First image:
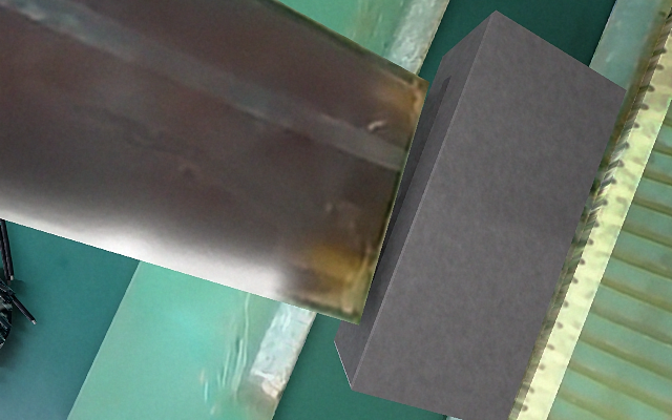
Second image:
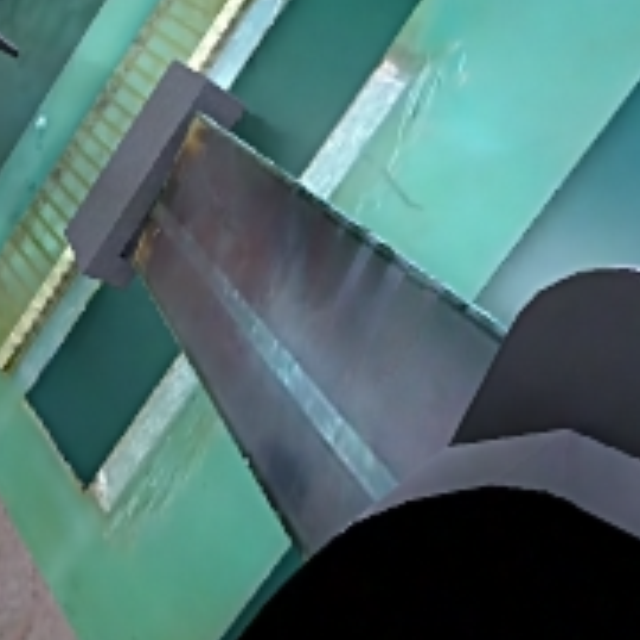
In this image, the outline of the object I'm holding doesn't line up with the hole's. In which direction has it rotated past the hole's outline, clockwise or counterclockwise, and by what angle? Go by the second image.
Counterclockwise, 10°.
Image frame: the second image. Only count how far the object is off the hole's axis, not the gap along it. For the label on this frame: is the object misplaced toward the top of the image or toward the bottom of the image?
Top
